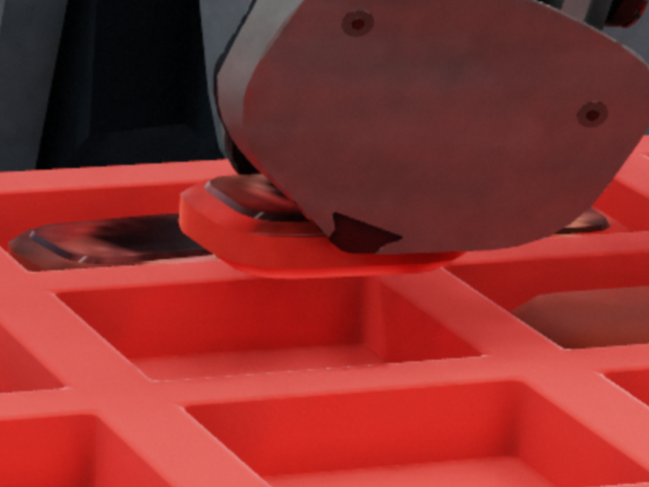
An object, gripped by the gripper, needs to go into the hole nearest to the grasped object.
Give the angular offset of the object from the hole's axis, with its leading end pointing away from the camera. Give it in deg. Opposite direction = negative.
0.6

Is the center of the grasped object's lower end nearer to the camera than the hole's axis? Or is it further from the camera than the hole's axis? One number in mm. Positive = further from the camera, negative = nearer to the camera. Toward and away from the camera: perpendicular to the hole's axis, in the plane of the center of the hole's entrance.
3.6

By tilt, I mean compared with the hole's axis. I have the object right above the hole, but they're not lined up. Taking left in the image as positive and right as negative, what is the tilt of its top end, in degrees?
-2.1°

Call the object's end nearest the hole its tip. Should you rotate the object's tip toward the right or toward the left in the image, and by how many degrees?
Toward the right, 2.1°
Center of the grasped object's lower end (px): (321, 254)
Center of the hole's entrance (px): (264, 322)
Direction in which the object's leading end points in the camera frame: [-0.07, 0.95, 0.29]
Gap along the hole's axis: 9.8 mm
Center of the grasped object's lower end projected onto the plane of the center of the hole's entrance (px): (319, 317)
